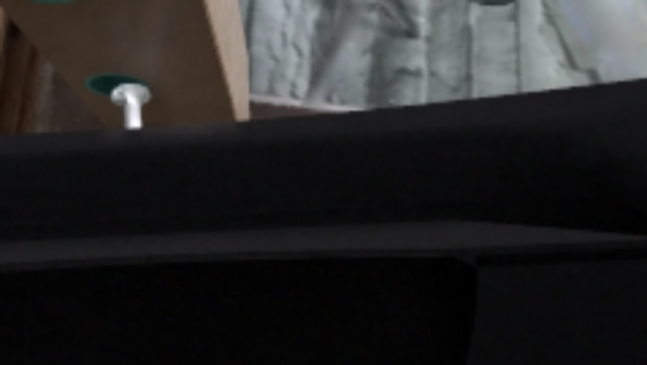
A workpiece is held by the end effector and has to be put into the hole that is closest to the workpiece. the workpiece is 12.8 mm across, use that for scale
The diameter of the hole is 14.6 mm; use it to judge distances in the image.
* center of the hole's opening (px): (116, 86)
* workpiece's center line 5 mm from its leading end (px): (131, 110)
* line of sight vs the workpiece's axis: 62°
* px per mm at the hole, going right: 3.8
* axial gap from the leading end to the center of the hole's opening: 1.9 mm
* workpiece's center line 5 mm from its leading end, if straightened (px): (129, 111)
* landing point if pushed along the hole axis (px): (130, 86)
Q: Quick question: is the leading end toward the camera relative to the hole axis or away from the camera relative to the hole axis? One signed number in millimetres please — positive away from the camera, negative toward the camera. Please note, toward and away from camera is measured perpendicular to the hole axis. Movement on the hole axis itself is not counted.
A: -0.8
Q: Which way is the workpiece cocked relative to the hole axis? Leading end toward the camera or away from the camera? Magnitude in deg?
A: away, 8°
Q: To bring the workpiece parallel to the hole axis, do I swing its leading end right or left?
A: right
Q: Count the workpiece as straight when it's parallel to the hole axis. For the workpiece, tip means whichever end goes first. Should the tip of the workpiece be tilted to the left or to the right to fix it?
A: The tip should be tilted to the right.
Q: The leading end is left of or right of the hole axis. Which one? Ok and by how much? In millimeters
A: right, 3.7 mm
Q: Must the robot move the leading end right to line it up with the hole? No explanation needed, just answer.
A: no
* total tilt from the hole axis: 11°
